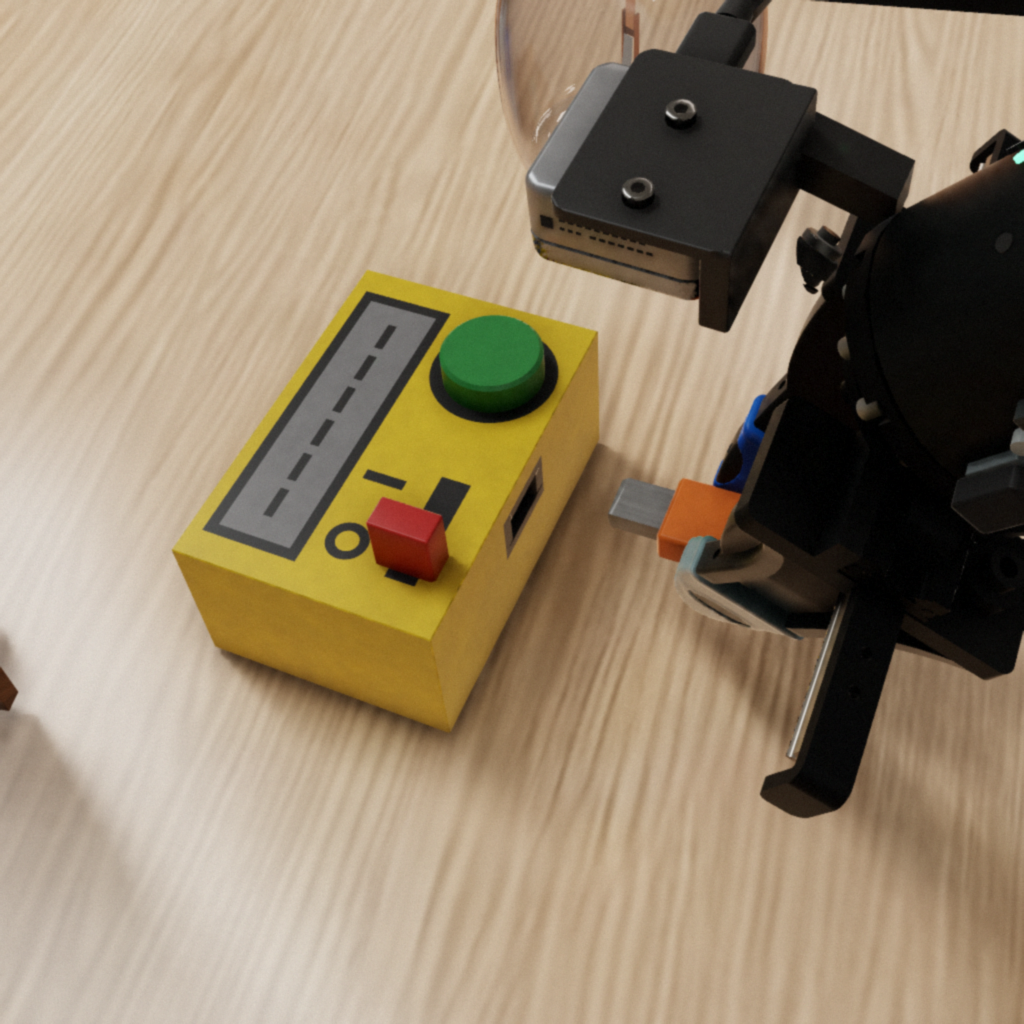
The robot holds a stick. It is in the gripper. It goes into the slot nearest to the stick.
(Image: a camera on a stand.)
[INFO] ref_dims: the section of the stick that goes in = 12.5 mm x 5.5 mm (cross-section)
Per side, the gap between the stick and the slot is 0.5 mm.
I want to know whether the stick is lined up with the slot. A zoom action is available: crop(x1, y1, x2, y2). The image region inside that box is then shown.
crop(440, 310, 740, 610)
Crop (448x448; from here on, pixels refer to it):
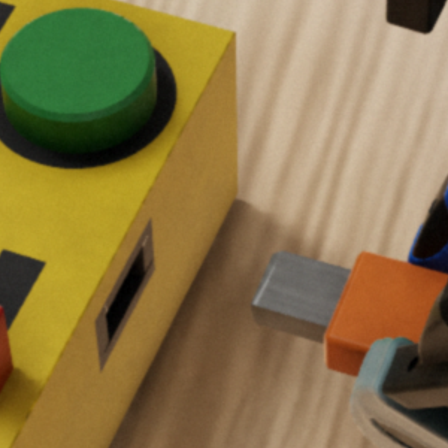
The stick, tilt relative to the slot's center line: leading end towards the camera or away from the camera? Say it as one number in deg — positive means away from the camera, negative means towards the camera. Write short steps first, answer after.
If it were straight, the stick would be seen about 78° from end-on
It's seen about 77° from end-on
Its tail end leans 78 - 77 = 1° towards the camera, so its leading end points away from the camera
Final answer: 1
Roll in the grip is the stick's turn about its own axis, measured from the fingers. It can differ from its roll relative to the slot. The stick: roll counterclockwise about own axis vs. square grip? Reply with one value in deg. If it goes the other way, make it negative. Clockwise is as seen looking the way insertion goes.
-1
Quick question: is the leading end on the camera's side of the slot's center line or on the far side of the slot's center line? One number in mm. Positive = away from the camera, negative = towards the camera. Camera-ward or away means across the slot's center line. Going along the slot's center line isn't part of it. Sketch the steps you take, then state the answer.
Leading end at (261, 285), slot at (125, 294)
Gap along the axis ≈ 21.9 mm
Pushed straight in, it lands at (142, 248)
Its miss has a component of 2.3 px away from the camera
Scale that way ≈ 1.61 px/mm
Offset = 2.3 / 1.61 = 1.4 mm
Final answer: 1.4
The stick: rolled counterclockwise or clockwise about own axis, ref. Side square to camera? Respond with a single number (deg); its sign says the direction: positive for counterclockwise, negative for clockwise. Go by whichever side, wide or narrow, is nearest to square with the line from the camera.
-32
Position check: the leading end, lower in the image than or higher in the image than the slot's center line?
Higher
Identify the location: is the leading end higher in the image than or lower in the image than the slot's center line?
Higher
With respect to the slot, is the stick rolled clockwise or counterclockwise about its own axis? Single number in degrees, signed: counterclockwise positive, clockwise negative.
3
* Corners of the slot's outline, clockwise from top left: (141, 249), (143, 276), (110, 340), (107, 313)
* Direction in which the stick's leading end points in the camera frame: [-0.92, -0.27, 0.29]
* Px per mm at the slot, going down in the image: 5.8
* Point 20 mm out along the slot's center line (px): (234, 328)
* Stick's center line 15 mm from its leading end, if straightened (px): (346, 310)
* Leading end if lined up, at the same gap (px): (245, 331)
